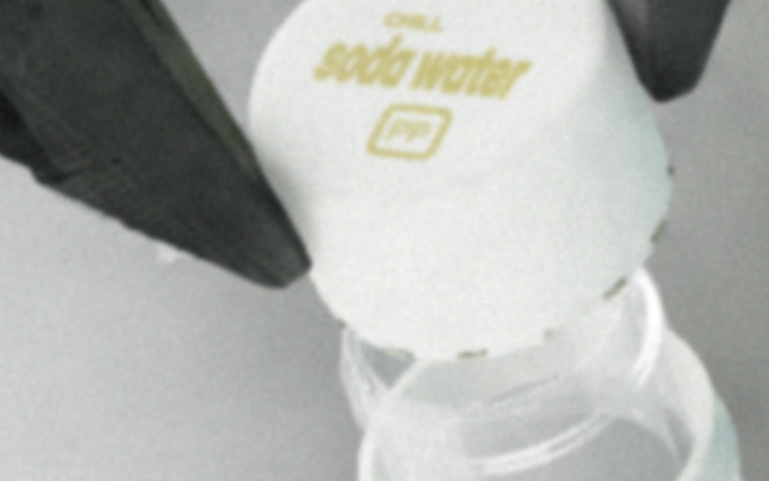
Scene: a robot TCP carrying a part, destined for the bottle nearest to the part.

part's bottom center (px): (490, 216)
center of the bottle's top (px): (489, 305)
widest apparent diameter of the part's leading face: 379 px
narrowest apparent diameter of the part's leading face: 266 px
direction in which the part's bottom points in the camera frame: [0.23, 0.68, 0.70]
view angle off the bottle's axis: 47°
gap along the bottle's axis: 2.9 mm
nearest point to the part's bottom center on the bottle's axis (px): (481, 279)
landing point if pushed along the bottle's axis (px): (499, 241)

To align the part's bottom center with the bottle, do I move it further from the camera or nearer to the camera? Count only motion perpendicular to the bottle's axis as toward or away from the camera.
nearer

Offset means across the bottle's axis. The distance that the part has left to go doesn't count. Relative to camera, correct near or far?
Near

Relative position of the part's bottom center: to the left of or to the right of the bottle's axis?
right

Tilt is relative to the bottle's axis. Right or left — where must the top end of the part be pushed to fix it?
It must be pushed to the right.

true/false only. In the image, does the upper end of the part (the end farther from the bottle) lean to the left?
true

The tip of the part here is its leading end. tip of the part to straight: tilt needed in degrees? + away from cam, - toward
-3°
